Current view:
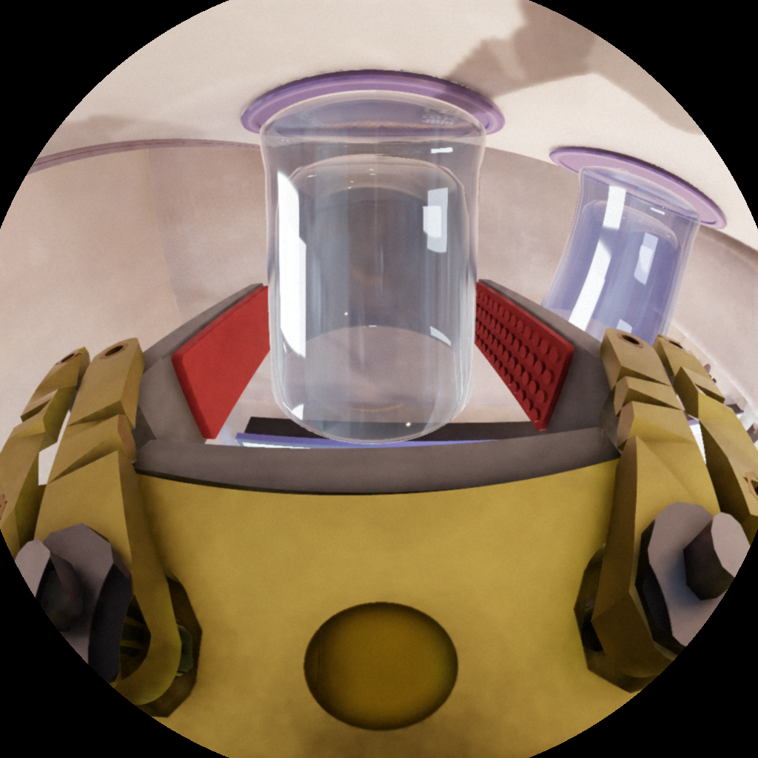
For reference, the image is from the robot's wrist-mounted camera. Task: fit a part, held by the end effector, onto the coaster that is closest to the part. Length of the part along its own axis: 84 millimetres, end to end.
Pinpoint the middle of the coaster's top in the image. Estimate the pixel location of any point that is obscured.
(372, 117)
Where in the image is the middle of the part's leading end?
(373, 124)
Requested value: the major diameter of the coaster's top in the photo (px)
266 px
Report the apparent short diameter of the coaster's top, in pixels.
61 px
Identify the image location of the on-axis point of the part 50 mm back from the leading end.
(371, 280)
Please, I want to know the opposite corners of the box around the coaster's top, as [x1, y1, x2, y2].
[240, 76, 506, 136]
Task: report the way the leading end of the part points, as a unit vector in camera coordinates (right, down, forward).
[0.01, -0.81, -0.59]
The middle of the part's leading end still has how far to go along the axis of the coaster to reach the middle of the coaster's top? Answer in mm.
7.4 mm
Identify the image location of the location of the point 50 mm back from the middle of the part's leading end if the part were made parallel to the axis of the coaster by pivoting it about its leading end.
(371, 277)
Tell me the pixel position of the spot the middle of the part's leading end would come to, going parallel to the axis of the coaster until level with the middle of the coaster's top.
(373, 102)
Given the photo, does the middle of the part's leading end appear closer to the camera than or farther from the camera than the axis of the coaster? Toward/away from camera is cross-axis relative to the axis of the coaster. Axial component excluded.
closer
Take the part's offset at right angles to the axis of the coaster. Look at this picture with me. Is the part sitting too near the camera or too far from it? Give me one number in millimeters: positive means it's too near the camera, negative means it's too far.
+20.3 mm
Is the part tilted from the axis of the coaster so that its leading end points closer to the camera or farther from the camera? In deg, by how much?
farther, 4°
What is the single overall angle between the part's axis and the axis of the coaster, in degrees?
4°
